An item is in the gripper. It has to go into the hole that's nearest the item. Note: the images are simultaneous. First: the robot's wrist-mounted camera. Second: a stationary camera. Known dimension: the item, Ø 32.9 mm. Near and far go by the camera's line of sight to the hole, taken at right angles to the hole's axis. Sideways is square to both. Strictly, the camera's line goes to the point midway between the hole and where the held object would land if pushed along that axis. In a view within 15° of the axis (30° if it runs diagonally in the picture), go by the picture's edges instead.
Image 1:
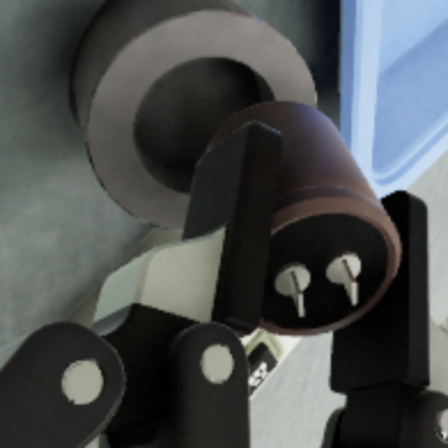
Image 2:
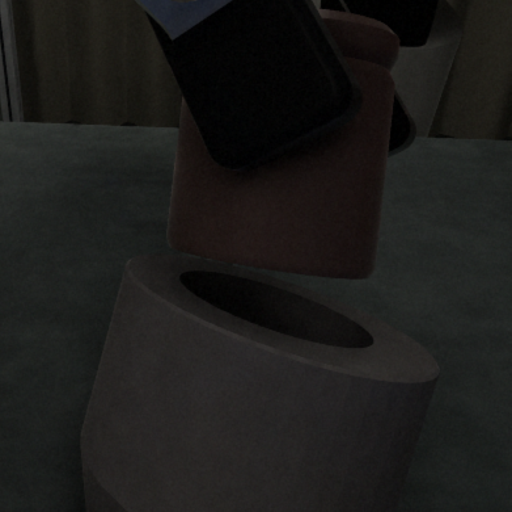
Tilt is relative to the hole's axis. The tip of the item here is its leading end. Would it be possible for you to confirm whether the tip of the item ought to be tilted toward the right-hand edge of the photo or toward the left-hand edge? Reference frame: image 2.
It ought to be tilted toward the left-hand edge.
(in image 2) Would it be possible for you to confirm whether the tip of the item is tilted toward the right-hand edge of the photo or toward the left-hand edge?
It is tilted toward the right-hand edge.
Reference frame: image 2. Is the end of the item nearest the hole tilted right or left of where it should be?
right
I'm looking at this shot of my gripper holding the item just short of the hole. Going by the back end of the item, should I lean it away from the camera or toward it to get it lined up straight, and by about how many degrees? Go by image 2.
Toward the camera, 4.5°
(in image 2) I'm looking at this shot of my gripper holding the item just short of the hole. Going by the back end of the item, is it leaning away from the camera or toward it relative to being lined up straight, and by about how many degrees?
Away from the camera, 4.5°
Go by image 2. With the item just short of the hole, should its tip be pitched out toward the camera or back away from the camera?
Back away from the camera
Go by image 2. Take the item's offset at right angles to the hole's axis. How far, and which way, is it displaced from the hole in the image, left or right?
3 mm left
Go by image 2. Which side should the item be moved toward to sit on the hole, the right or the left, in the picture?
right
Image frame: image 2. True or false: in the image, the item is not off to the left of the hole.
False
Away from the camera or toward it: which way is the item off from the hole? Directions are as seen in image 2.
toward
